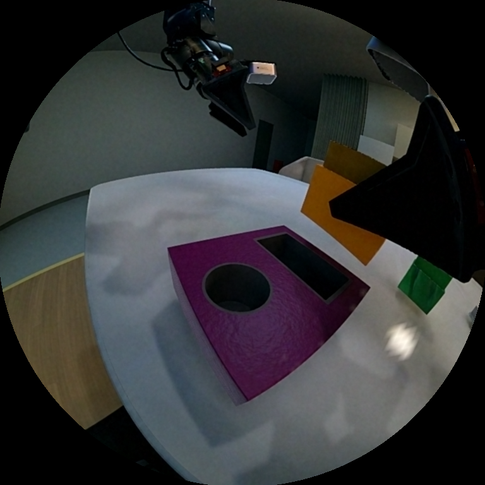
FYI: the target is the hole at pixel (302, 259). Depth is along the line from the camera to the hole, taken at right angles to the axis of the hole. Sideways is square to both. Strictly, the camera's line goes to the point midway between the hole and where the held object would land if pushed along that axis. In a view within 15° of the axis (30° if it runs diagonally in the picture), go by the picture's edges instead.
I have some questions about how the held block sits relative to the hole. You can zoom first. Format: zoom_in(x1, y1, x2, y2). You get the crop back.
zoom_in(210, 90, 450, 330)
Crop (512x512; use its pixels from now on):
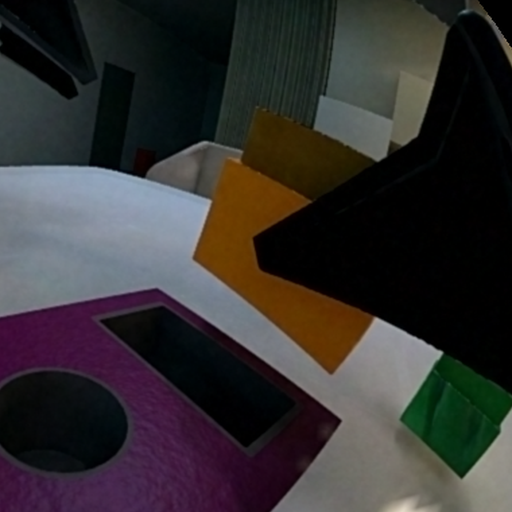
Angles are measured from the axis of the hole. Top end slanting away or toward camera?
toward
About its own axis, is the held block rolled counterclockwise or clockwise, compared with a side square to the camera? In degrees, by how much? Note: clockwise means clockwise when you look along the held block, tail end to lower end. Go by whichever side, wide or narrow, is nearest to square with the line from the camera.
Clockwise, 16°
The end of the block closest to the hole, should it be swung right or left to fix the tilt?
It should be swung right.
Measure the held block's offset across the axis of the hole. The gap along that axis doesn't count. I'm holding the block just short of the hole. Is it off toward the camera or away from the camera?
It's off away from the camera.
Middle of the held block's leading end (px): (278, 301)
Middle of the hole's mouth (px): (197, 361)
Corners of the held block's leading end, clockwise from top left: (190, 258), (236, 249), (357, 344), (331, 376)
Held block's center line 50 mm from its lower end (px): (340, 167)
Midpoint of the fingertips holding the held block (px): (281, 256)
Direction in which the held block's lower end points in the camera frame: [-0.14, 0.75, 0.65]
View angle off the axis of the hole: 59°
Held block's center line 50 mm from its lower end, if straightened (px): (324, 160)
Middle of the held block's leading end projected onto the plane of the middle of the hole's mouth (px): (257, 350)
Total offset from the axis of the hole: 30.4 mm
